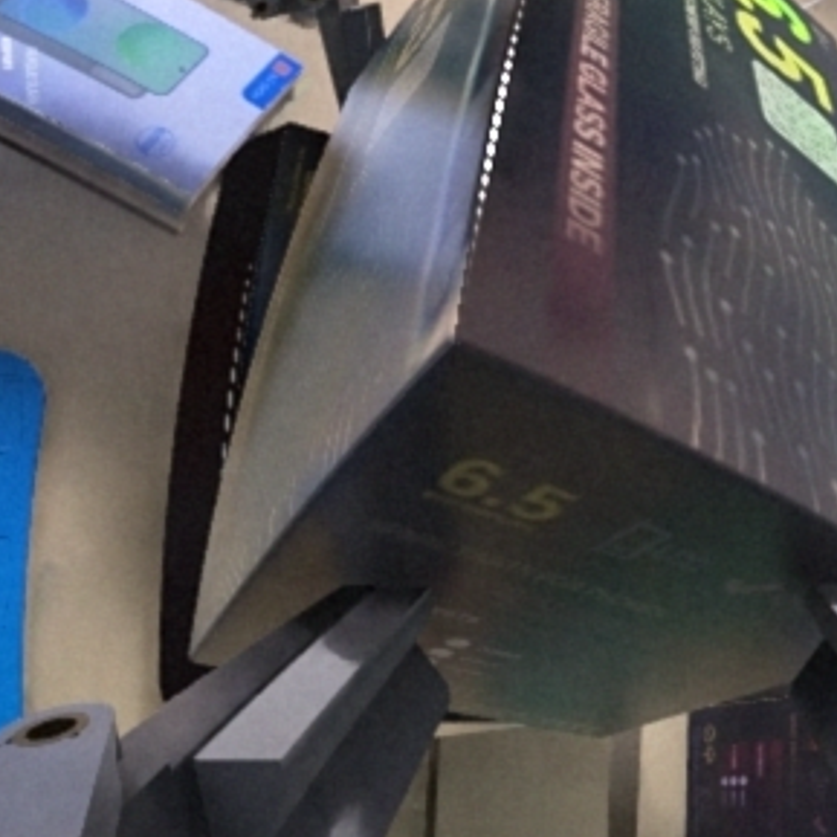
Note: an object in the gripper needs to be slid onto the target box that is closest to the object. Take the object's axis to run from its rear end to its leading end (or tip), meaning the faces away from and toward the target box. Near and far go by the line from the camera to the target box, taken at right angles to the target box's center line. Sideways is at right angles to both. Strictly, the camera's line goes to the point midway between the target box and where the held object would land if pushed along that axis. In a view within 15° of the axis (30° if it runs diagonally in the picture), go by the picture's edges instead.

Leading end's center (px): (450, 361)
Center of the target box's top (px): (405, 401)
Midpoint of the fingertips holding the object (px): (620, 629)
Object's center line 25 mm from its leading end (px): (507, 304)
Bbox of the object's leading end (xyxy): [186, 88, 604, 740]
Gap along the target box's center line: 25.3 mm
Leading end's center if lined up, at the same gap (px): (451, 362)
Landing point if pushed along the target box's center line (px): (404, 399)
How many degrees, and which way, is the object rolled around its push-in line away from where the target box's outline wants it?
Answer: 9° clockwise.
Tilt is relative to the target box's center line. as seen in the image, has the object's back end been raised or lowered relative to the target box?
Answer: it's been raised.
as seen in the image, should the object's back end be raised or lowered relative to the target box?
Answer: it should be lowered.
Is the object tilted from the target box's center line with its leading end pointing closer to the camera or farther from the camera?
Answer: Closer
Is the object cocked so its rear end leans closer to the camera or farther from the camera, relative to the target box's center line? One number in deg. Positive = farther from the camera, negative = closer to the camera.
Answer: +6
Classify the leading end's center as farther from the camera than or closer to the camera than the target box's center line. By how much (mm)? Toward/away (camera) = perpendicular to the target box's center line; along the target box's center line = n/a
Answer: 0.0 mm
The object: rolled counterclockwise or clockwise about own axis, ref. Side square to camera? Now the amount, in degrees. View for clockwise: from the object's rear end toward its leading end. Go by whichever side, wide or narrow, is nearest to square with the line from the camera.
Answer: 28° counterclockwise
